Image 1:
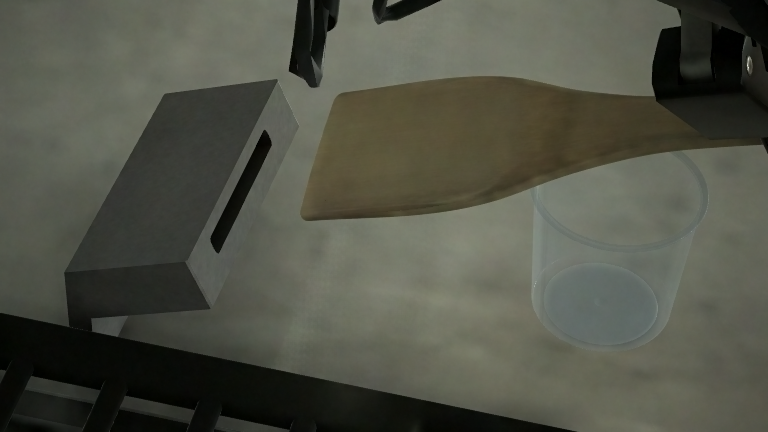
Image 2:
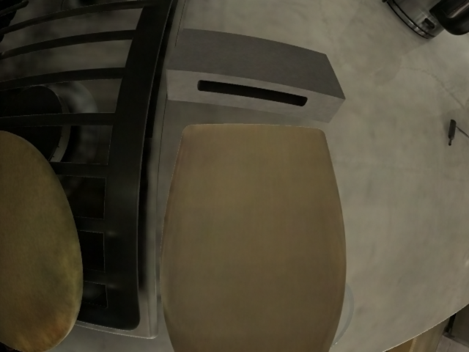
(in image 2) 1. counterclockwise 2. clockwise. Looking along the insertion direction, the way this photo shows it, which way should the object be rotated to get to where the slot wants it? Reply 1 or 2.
2
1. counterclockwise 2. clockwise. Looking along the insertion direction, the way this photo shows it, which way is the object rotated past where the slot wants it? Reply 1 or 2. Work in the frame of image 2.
1
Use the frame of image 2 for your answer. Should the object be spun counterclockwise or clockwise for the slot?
Clockwise
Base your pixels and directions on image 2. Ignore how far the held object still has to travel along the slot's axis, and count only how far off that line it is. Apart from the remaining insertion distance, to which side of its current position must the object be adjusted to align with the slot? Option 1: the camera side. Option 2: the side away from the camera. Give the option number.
2
